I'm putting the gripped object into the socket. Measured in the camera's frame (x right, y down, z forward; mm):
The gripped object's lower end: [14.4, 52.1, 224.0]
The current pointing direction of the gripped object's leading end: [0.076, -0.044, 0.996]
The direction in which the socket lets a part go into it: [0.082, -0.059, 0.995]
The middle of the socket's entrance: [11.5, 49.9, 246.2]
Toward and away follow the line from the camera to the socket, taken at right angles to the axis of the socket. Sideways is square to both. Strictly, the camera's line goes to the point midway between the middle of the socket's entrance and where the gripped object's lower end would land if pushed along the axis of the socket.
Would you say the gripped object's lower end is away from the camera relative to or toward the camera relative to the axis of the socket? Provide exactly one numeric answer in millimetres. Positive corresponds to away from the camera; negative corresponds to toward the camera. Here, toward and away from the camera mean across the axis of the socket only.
0.5
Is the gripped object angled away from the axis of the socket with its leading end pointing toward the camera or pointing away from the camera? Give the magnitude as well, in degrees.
Away, 0.9°
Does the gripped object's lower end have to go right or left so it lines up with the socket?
Left
